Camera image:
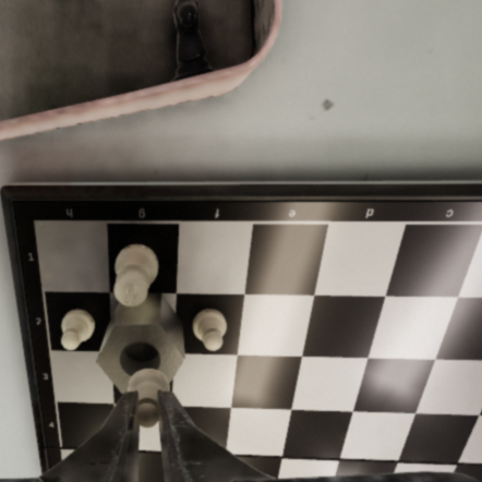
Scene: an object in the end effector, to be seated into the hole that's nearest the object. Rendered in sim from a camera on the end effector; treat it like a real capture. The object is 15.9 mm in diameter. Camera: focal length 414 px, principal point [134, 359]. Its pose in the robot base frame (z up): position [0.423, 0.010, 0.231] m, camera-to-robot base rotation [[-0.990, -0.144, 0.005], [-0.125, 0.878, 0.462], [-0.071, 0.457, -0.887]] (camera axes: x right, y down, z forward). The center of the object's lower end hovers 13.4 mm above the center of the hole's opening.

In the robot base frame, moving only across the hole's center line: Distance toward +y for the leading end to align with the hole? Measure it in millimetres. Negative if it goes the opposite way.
-4
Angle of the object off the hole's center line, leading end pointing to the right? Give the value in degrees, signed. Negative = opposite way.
-0.2
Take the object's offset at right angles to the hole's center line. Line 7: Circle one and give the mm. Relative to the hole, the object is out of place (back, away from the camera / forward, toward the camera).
Back, away from the camera, 4 mm
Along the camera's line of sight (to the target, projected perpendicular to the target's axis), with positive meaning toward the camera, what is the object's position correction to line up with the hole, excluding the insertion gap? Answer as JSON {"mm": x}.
{"mm": 4}
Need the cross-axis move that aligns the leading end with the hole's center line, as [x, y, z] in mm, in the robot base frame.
[4.8, -3.6, 0.0]
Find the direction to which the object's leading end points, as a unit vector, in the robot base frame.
[0.00, 0.02, -1.00]
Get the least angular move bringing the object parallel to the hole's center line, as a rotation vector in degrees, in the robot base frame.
[-1, 0, 0]
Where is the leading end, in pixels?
[149, 386]
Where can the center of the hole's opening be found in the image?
[140, 360]
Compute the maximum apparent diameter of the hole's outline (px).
41
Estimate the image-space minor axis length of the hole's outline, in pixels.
36
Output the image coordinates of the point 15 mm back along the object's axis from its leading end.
[147, 407]
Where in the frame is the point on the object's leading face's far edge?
[147, 403]
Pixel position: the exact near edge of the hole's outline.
[141, 341]
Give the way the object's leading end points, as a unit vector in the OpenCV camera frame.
[0.07, -0.44, 0.90]
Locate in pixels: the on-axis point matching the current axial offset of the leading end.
[138, 376]
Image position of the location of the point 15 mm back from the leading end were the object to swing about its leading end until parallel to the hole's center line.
[147, 407]
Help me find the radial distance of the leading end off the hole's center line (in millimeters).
6
